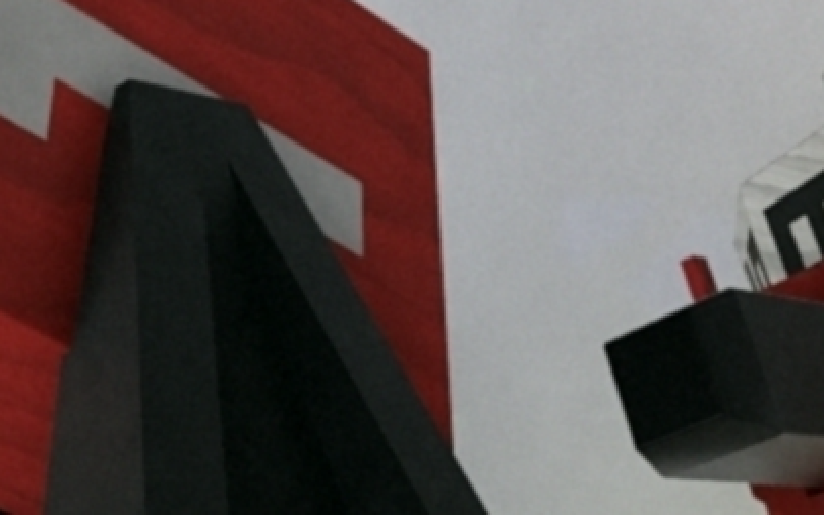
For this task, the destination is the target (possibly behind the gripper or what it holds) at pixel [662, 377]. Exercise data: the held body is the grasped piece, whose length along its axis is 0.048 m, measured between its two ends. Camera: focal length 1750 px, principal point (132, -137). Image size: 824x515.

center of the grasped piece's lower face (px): (348, 317)
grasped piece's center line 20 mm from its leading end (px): (145, 203)
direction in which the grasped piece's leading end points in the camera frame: [0.75, 0.50, 0.42]
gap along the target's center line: 28.1 mm
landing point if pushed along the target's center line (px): (581, 346)
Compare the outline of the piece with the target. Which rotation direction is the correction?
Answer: Clockwise
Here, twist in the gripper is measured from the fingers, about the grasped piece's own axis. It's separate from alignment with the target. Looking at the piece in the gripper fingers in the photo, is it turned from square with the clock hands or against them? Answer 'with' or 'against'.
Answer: against
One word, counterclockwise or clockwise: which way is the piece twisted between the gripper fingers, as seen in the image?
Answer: counterclockwise
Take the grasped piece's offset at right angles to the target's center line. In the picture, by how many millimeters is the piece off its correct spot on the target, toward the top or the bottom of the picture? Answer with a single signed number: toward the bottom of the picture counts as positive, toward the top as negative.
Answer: -1.6 mm
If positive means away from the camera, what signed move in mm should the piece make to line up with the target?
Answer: -7.9 mm
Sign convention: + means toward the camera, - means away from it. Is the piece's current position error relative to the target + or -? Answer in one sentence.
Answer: The error is -.
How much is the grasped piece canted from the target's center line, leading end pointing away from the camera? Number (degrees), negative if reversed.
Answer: -6
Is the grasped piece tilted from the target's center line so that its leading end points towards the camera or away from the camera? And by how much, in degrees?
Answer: 6° towards
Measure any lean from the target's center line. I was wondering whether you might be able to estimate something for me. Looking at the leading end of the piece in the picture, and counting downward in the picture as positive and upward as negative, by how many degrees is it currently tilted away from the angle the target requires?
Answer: +17°
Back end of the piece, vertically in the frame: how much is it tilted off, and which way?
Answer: 17°, up
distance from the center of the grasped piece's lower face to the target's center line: 8.1 mm
